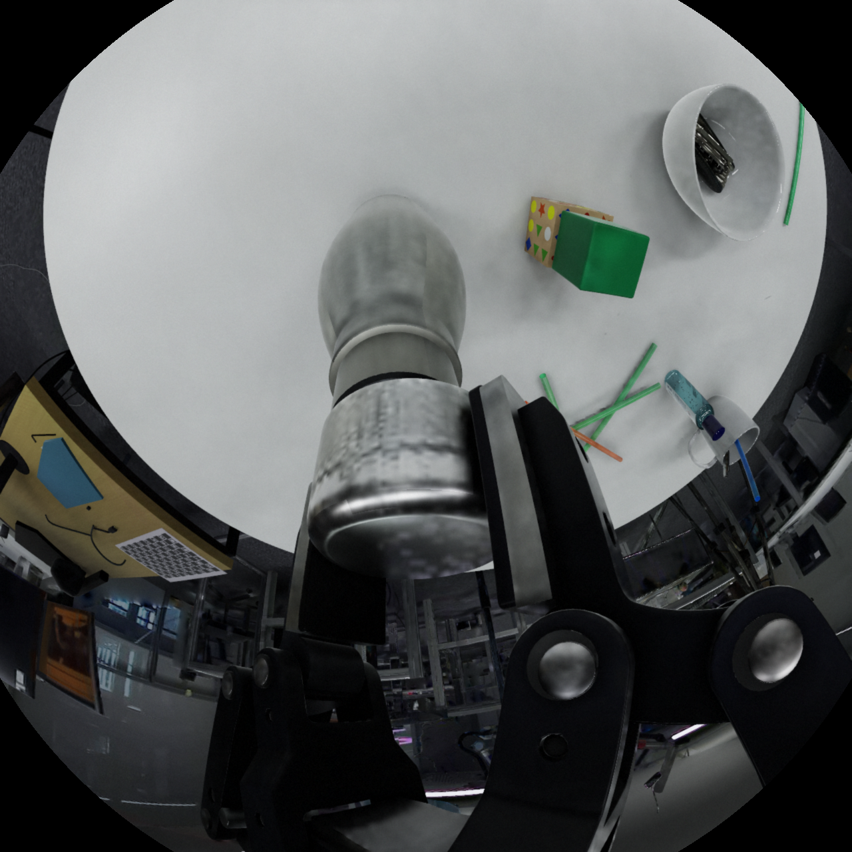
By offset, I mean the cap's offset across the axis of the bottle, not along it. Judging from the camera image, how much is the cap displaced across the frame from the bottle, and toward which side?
2.5 mm toward the right

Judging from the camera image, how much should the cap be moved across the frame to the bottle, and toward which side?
2.5 mm toward the left

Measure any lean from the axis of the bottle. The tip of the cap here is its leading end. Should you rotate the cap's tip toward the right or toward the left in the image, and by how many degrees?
Toward the left, 3°

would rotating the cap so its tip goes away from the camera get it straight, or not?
yes

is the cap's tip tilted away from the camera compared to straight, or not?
no

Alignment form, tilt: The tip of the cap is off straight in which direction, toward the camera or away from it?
The tip is off straight by 5° toward the camera.
